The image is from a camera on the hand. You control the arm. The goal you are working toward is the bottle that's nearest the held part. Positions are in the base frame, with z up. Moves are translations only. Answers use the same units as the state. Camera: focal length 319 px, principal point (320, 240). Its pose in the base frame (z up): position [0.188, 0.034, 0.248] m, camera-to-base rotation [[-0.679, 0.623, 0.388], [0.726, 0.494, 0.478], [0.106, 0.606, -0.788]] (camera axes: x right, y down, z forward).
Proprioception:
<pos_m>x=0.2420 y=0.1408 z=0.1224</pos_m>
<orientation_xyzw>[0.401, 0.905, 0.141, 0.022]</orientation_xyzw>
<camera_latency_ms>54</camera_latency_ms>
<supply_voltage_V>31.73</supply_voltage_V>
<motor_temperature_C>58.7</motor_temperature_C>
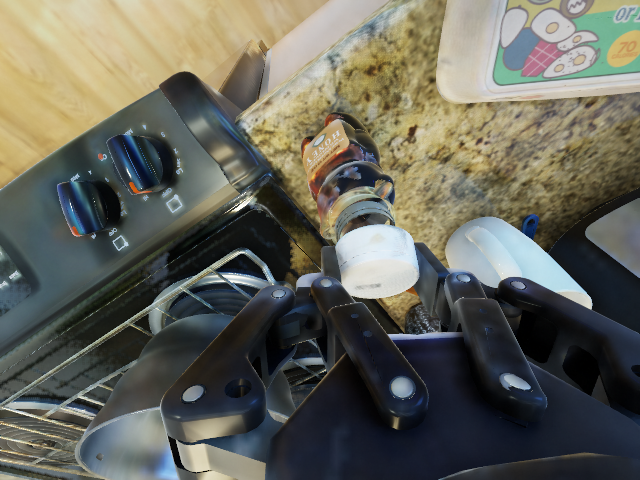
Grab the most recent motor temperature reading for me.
58.7 C
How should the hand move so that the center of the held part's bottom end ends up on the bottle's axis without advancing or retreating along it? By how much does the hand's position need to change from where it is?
x=0.0019 y=0.0023 z=0.0000
